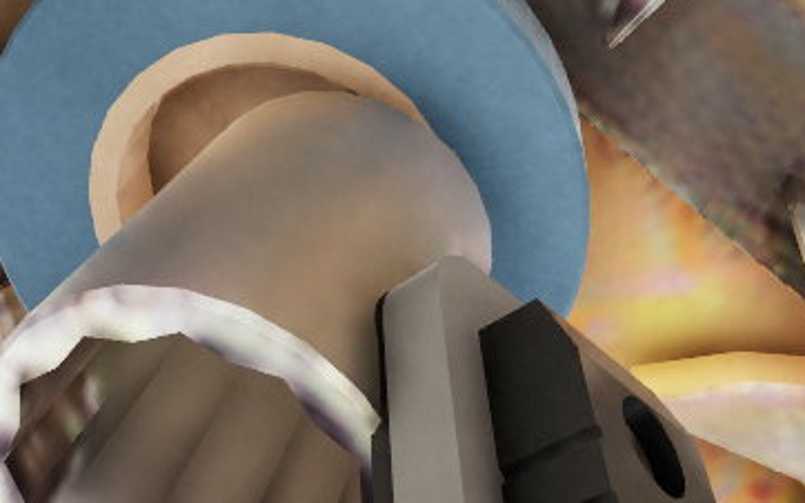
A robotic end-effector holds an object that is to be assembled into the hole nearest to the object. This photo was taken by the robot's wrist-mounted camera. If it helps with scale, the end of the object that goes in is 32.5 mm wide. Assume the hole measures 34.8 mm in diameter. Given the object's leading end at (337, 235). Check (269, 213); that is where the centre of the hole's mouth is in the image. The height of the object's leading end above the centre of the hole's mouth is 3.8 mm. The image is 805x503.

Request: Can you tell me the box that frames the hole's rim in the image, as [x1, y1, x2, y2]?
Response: [116, 62, 429, 351]

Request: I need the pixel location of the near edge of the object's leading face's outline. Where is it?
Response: (392, 105)

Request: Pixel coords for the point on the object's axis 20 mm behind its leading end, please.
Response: (276, 342)

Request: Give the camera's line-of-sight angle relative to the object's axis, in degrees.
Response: 32

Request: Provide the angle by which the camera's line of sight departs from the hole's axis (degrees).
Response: 30

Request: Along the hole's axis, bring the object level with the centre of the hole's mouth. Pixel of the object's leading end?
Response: (343, 218)

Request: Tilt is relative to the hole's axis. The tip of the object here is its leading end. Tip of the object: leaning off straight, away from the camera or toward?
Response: Toward

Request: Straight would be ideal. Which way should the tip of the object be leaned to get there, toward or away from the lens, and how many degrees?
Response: Away from the lens, 3°

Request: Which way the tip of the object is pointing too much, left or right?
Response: It points too much to the right.

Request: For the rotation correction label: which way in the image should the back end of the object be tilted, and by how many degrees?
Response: Right, 6°

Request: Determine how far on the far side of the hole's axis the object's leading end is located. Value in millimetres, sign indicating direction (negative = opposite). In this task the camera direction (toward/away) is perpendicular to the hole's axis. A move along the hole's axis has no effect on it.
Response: -3.0

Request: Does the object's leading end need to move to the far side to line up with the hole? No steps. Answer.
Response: yes

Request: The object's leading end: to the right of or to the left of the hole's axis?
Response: right

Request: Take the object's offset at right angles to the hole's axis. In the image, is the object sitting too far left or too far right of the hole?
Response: Right

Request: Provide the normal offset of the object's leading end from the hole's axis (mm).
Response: 8.2
